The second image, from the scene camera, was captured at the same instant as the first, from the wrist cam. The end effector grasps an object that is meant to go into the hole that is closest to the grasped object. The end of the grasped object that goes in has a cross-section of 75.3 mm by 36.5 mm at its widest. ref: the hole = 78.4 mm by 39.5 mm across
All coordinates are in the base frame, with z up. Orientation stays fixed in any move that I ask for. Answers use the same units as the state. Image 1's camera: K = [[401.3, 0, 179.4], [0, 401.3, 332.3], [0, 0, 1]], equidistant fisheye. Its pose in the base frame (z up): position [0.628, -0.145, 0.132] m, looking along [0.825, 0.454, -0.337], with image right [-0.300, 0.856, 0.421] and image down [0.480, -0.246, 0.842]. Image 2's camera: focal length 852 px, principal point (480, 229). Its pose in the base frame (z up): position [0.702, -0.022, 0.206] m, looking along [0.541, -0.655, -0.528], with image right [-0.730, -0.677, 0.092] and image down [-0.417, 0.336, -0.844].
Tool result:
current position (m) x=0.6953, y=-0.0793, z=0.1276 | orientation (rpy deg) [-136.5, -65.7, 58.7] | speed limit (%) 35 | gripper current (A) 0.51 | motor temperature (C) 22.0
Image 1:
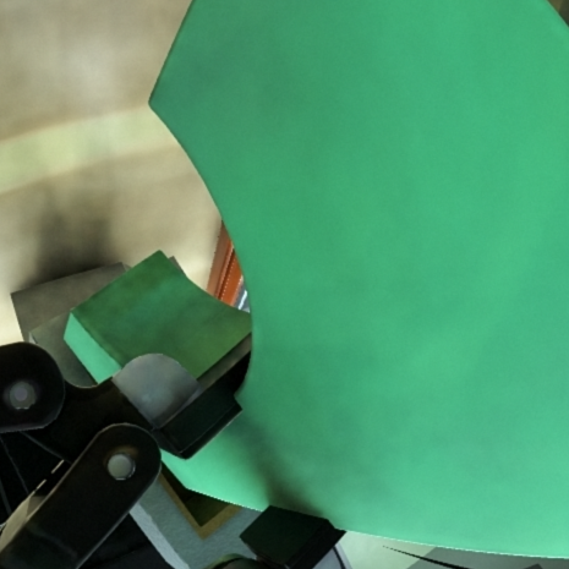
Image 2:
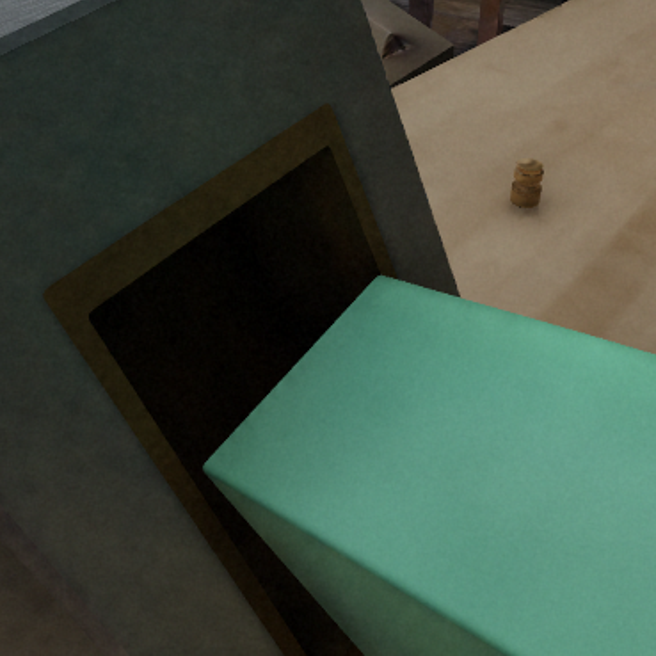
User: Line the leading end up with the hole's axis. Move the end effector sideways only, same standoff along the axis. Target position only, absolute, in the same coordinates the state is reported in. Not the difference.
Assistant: x=0.6994, y=-0.0724, z=0.1451
